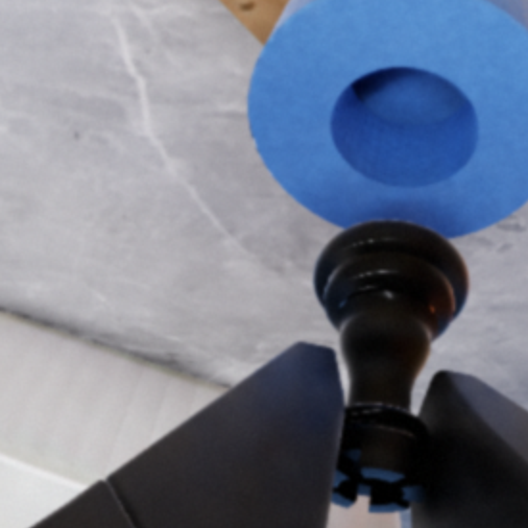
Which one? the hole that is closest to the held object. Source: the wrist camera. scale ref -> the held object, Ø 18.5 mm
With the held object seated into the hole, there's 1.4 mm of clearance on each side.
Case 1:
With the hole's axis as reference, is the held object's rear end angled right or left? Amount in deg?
1 degree right
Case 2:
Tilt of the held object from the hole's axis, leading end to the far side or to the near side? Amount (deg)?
3 degrees to the far side
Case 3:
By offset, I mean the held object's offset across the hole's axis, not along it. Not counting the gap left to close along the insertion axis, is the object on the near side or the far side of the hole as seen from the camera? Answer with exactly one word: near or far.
far
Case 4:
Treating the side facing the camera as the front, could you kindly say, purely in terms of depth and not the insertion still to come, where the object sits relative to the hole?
Behind it
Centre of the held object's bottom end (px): (392, 273)
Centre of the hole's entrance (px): (404, 131)
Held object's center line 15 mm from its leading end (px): (381, 376)
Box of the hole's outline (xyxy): [330, 67, 478, 187]
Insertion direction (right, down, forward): [0.08, -0.76, 0.65]
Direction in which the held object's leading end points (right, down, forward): [0.07, -0.73, 0.68]
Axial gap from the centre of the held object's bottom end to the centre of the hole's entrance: 24 mm
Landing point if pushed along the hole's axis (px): (406, 149)
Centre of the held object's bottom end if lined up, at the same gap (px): (388, 253)
